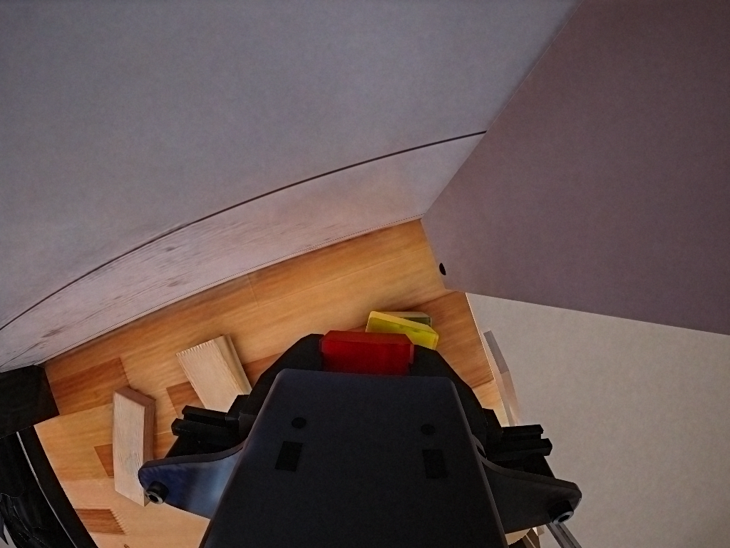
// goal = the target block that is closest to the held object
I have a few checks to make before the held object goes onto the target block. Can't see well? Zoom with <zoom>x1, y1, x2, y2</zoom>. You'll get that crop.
<zoom>230, 180, 510, 460</zoom>
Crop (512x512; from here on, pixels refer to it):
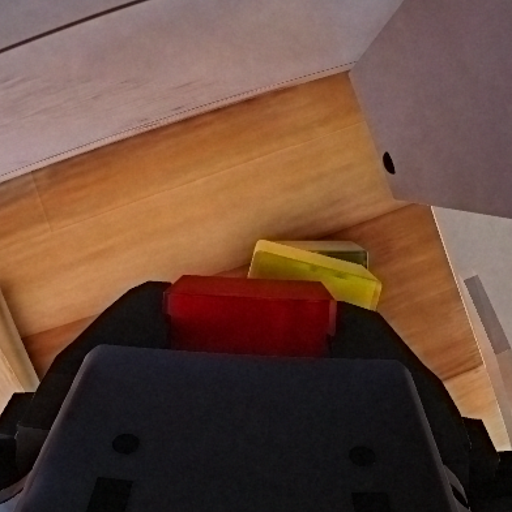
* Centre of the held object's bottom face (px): (248, 342)
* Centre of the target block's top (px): (302, 330)
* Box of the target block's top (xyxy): [221, 249, 384, 405]
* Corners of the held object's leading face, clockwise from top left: (181, 274), (321, 280), (313, 407), (177, 400)
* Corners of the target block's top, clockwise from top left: (255, 249), (384, 282), (347, 405), (221, 374)
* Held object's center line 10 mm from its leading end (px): (248, 353)
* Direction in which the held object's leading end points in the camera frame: [0.01, 0.05, 1.00]
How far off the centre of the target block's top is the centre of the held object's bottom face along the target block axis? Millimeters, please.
Unclear when looking along the axis: about 0 to 9 mm. A look from the side would help.
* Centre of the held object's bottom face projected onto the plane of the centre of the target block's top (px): (249, 338)
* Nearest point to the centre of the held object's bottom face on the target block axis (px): (303, 334)
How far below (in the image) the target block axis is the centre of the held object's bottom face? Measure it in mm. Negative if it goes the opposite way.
2
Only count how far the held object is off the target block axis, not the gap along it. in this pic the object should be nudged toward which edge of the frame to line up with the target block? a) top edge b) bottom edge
a
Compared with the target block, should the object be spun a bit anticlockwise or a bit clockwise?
clockwise
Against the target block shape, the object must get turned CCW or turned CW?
CW
